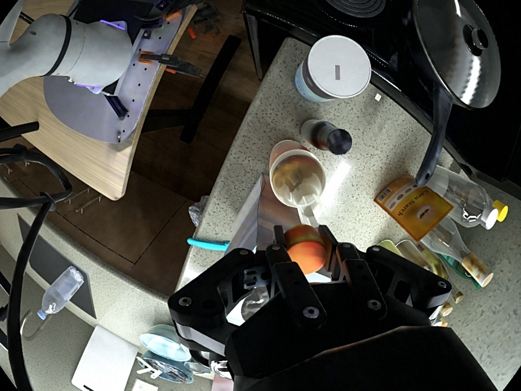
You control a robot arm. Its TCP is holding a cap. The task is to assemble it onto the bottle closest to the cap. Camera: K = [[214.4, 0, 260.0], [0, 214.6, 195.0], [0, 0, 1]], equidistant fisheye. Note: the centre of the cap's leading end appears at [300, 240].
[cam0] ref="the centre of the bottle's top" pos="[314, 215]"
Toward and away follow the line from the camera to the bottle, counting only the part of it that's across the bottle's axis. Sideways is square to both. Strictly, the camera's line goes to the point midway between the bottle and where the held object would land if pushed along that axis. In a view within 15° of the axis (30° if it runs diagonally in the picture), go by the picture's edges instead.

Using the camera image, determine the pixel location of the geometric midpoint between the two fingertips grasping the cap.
[299, 235]
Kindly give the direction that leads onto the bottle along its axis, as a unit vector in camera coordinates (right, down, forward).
[0.03, -0.37, 0.93]
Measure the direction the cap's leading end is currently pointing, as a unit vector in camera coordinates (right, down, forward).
[0.02, -0.38, 0.92]
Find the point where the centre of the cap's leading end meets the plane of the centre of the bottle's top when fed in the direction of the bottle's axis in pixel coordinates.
[297, 226]
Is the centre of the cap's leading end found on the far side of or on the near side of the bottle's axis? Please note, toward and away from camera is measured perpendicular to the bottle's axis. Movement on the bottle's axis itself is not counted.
far side
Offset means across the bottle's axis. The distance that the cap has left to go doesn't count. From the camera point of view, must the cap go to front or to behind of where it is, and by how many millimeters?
To front, 4.5 mm
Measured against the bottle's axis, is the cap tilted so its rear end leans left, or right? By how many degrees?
0°
